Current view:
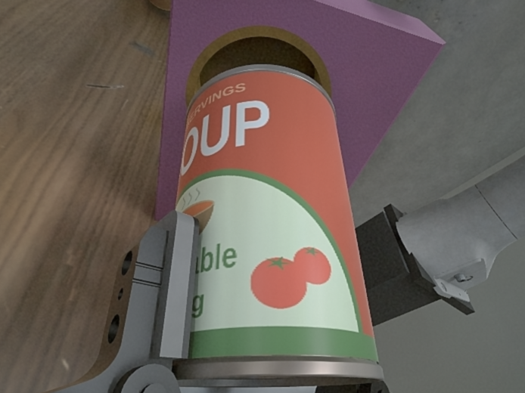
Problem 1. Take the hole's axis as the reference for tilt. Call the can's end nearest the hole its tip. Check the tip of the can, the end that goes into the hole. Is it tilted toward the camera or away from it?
Toward the camera

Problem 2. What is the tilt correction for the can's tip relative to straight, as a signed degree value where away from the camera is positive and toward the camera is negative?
+13°

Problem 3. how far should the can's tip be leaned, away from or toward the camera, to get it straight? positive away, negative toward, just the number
+13°

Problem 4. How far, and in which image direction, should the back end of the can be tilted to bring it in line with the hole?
2° to the right

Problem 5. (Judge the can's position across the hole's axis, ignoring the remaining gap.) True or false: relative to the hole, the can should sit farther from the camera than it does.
True
